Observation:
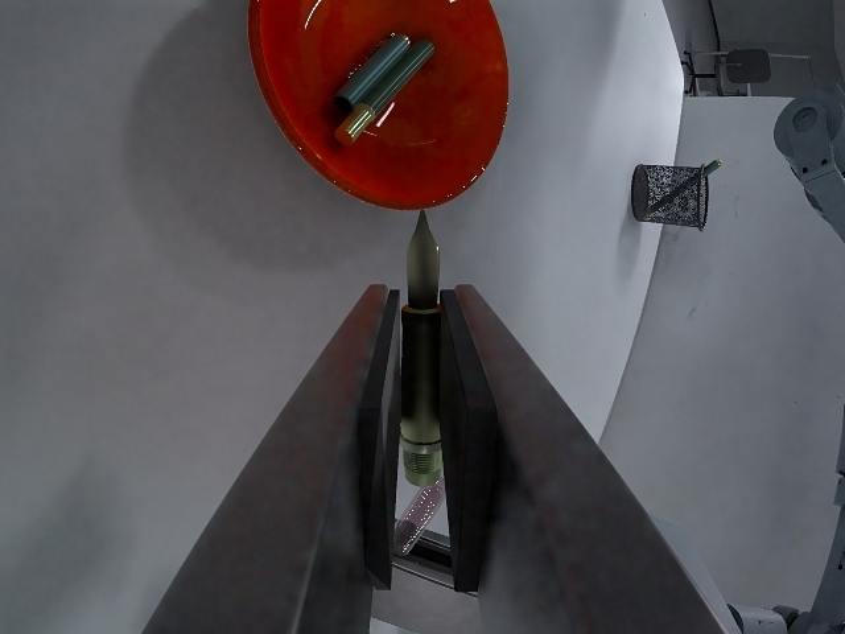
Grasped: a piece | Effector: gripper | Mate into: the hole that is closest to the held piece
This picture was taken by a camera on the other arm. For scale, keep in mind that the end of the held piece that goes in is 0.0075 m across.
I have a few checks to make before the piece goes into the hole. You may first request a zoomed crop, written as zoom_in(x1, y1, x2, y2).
zoom_in(340, 410, 520, 590)
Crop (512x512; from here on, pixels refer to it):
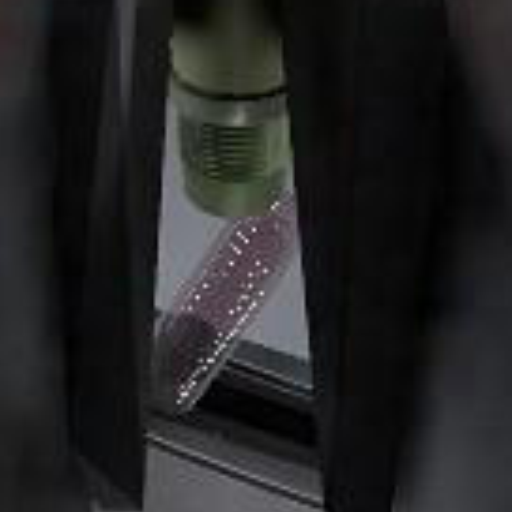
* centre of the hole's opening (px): (234, 190)
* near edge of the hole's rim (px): (233, 217)
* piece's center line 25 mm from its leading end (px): (171, 369)
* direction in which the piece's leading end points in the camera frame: [0.41, -0.85, -0.32]
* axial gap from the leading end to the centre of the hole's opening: 5.6 mm
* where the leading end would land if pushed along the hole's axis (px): (282, 158)
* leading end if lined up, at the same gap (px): (234, 241)
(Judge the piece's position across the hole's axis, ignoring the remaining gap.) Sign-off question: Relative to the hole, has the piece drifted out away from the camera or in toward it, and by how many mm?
Out away from the camera, 4.8 mm
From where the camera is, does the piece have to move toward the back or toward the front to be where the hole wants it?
front
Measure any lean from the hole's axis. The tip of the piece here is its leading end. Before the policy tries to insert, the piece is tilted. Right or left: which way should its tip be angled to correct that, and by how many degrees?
Left, 24 degrees
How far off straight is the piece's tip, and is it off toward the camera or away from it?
4°, toward the camera
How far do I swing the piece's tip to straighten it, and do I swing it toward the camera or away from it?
4°, away from the camera
